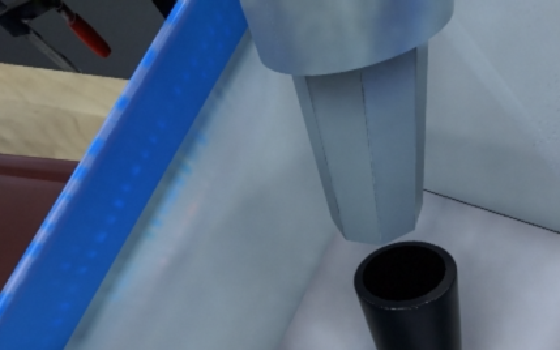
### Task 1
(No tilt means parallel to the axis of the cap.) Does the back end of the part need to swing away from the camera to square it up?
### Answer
Yes

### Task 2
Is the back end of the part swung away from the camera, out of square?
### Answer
No

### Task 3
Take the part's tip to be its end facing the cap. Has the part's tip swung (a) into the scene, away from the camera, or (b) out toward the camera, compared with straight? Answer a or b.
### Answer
a

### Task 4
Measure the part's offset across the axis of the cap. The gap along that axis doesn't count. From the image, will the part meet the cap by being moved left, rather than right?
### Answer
No

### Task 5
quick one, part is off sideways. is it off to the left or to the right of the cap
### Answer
to the left

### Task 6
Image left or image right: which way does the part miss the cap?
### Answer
Image left

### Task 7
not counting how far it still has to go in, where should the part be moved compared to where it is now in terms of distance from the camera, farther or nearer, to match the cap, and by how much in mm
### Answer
farther, 2.8 mm

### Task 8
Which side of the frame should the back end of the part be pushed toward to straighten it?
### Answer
Left

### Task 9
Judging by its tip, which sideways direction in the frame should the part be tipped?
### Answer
Right
